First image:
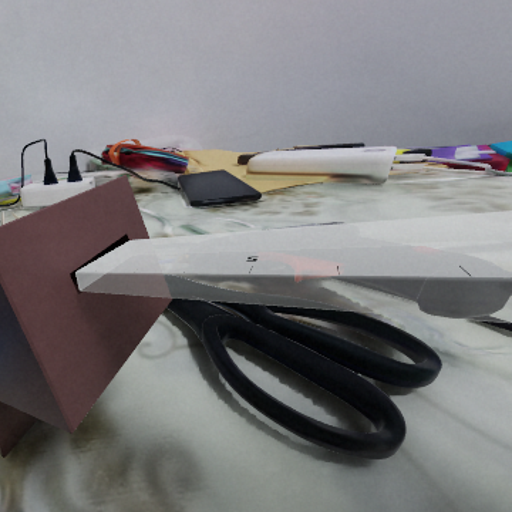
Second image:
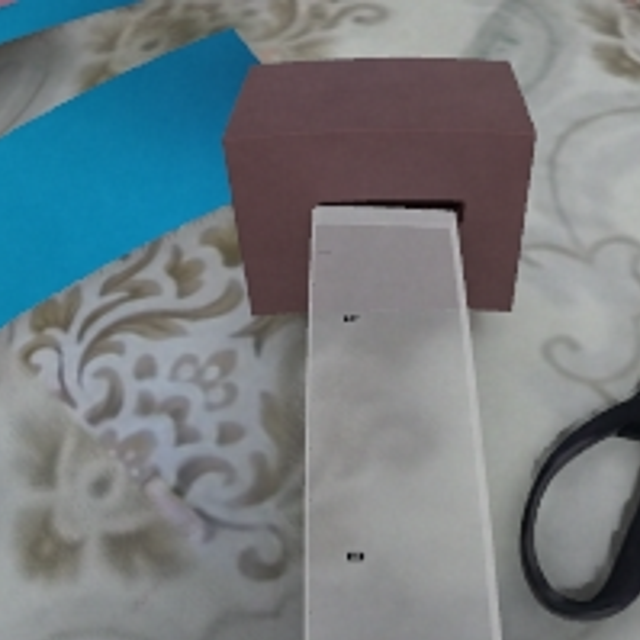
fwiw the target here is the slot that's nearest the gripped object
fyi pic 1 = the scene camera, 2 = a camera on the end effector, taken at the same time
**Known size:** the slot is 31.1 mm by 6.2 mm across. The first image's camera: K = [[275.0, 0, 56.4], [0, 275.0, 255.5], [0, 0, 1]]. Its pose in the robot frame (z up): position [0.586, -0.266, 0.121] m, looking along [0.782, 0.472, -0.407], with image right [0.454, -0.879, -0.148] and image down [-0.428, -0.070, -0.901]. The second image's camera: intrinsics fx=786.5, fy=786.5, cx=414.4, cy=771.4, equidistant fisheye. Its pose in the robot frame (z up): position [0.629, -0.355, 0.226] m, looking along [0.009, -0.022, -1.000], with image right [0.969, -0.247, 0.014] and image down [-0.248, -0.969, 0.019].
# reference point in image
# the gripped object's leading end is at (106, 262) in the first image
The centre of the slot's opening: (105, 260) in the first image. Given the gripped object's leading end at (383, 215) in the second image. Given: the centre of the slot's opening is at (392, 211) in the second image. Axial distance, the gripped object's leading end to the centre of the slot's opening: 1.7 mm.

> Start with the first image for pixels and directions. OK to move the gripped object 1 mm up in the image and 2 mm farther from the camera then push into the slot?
No. Tilt the gripped object's back end 7.6° up in the image and 3.9° closer to the camera, pivoting on its leading end. Turn it 4.8° counterclockwise, as seen from its back end. Then make that move, and guide it straight in.
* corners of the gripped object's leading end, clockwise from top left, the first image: (73, 272), (129, 239), (132, 255), (77, 291)
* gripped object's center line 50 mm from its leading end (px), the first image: (367, 258)
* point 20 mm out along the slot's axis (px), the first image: (170, 248)
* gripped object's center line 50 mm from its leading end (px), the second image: (391, 384)
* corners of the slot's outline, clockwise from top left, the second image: (319, 202), (465, 200), (463, 223), (320, 225)
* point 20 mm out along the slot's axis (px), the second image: (393, 258)
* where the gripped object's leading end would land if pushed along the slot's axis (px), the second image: (383, 212)
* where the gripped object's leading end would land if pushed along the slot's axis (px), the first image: (102, 263)
